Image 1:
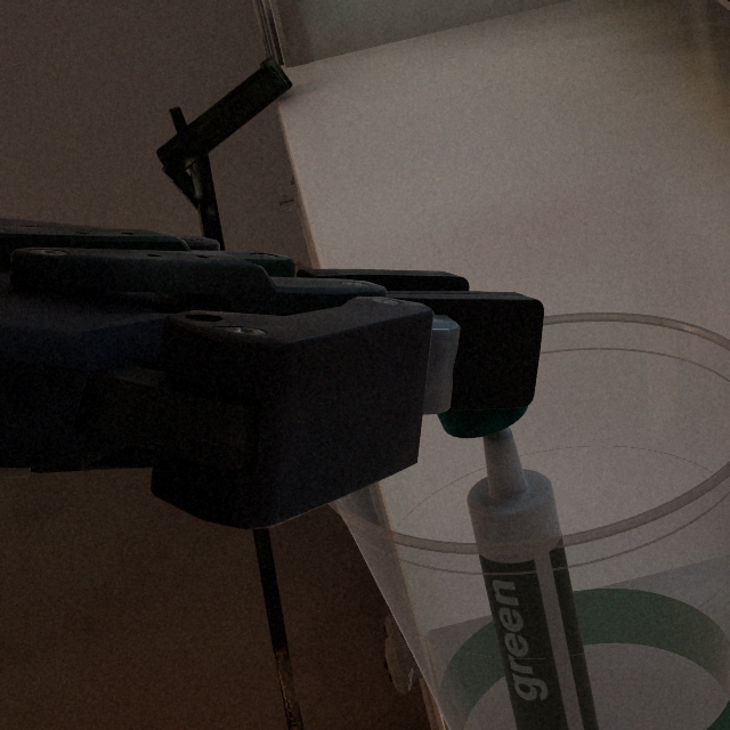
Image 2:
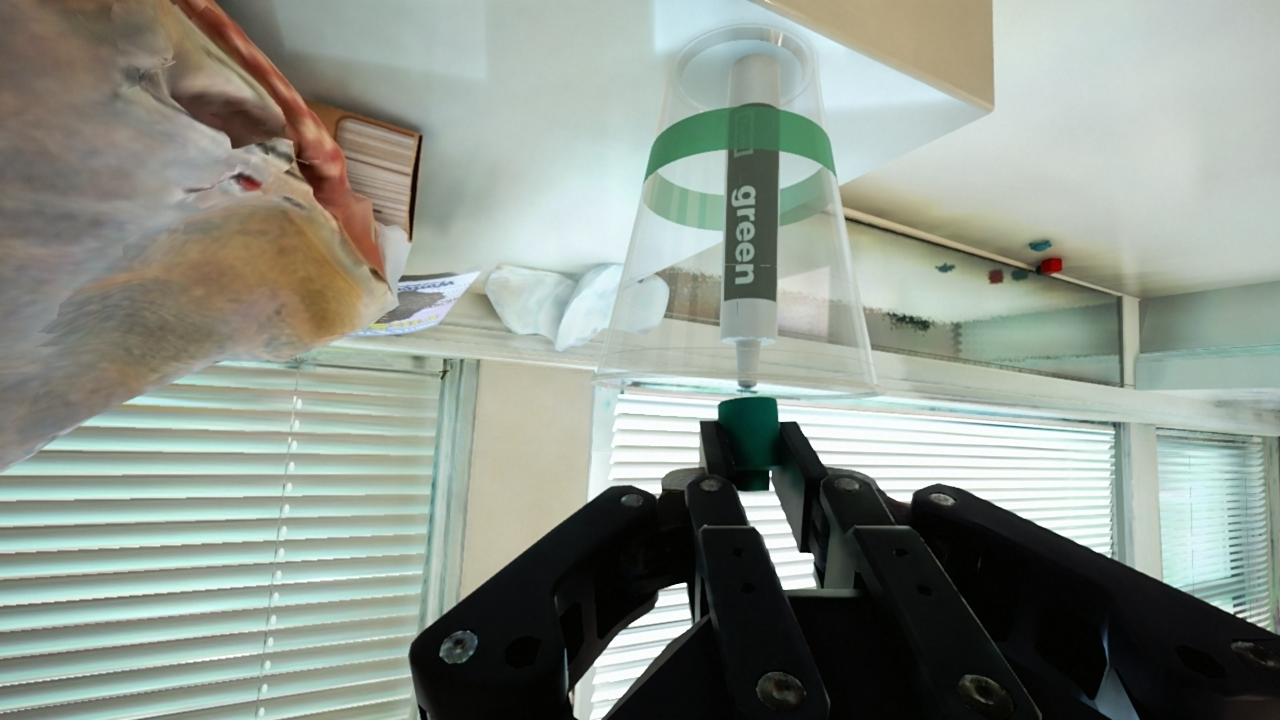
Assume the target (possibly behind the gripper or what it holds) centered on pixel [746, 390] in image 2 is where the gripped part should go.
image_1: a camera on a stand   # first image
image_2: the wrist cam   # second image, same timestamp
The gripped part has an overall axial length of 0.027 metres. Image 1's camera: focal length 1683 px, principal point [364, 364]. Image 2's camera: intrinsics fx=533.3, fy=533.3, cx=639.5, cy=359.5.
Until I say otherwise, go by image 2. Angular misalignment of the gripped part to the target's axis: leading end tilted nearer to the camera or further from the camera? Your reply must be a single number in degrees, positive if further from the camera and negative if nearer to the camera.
8
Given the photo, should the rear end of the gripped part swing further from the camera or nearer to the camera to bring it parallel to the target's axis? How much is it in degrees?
Further, 8°
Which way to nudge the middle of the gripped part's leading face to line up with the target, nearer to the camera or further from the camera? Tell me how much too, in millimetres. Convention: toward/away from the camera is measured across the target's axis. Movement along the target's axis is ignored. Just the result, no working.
Further, 1.9 mm
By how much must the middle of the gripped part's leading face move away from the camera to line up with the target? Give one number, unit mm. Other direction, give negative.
1.9
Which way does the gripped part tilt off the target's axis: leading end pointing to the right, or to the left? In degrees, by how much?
Left, 5°
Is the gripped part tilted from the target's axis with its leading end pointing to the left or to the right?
Left
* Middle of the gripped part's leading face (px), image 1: [486, 415]
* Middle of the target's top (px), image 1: [495, 426]
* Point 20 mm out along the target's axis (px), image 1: [478, 339]
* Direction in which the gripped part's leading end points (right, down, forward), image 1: [0.36, 0.81, 0.46]
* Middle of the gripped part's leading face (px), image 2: [746, 401]
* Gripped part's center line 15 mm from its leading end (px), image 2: [749, 449]
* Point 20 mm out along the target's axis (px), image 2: [745, 454]
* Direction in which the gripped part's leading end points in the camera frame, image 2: [0.00, -0.96, 0.27]
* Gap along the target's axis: 3.6 mm
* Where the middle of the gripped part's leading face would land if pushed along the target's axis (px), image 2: [747, 389]
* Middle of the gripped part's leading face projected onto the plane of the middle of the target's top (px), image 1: [489, 431]
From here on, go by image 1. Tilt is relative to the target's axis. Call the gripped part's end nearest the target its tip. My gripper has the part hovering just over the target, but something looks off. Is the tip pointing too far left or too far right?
Too far right.
